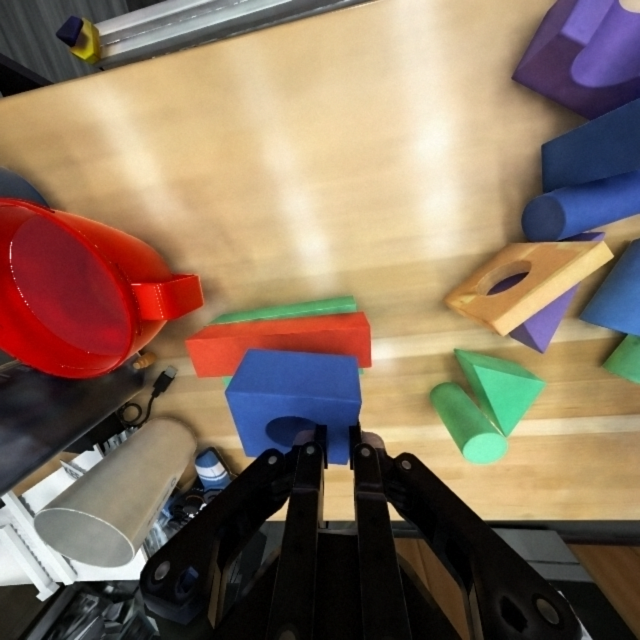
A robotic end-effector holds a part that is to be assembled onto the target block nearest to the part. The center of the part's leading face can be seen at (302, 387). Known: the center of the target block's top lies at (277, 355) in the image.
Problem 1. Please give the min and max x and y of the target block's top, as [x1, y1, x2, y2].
[183, 325, 372, 379]
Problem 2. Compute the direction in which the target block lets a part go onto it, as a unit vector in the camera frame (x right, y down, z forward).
[0.06, -0.34, 0.94]
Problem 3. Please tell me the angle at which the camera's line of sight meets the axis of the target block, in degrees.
33.1
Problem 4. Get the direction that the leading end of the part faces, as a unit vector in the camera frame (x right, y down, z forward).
[0.06, -0.55, 0.83]
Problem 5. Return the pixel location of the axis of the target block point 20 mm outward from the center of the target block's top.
(269, 368)
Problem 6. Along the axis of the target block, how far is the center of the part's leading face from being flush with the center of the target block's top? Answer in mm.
11.3 mm
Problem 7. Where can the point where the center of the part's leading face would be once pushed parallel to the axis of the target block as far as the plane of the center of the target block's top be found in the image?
(304, 378)
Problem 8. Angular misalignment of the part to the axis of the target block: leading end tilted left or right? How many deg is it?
4.5° left
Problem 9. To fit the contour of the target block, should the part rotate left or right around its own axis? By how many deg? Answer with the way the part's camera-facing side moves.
9.6° left
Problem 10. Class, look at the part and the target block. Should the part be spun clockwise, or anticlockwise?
anticlockwise
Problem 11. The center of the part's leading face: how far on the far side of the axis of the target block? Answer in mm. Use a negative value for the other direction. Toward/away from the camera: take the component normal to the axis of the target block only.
12.9
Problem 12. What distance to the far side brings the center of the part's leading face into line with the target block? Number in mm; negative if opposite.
-12.9
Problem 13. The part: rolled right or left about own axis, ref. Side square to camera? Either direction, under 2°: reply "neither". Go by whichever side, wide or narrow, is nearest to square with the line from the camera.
Left
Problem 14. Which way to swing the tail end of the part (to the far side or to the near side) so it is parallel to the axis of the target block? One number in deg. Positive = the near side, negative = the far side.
12.9
